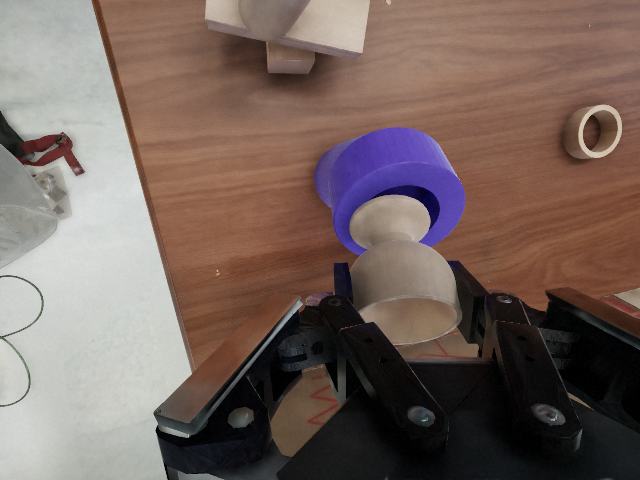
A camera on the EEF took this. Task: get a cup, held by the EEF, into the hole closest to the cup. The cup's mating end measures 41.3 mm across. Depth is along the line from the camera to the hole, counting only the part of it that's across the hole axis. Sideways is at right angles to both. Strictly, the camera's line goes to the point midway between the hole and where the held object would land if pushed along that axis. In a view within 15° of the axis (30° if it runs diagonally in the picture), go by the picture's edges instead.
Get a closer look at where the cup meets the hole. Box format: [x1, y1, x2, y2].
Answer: [250, 140, 510, 400]
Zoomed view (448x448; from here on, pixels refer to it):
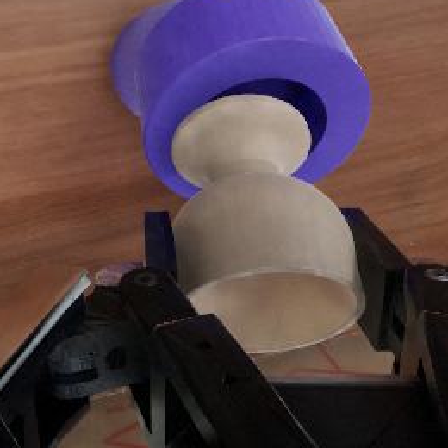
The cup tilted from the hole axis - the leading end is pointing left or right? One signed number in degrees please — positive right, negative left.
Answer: 6
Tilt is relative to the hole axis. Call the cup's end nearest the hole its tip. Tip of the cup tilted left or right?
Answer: Right
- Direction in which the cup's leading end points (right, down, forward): [0.01, -0.77, 0.63]
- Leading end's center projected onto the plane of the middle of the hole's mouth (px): [235, 132]
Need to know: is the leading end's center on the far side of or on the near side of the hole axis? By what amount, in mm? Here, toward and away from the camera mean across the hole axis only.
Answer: Near side, 3.7 mm
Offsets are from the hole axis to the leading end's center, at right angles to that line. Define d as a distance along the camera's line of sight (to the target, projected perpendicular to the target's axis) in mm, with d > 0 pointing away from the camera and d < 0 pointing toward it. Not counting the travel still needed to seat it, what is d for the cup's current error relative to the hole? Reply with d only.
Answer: -3.7
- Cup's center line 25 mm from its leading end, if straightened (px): [257, 203]
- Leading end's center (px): [238, 141]
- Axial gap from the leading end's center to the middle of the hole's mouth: 4.3 mm
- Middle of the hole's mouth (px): [256, 134]
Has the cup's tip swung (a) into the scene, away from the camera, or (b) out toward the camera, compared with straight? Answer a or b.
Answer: b
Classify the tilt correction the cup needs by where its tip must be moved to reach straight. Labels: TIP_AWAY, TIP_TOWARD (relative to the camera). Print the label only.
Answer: TIP_AWAY
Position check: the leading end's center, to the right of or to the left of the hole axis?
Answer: Left
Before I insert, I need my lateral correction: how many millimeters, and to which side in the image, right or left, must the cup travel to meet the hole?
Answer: 5.8 mm, right
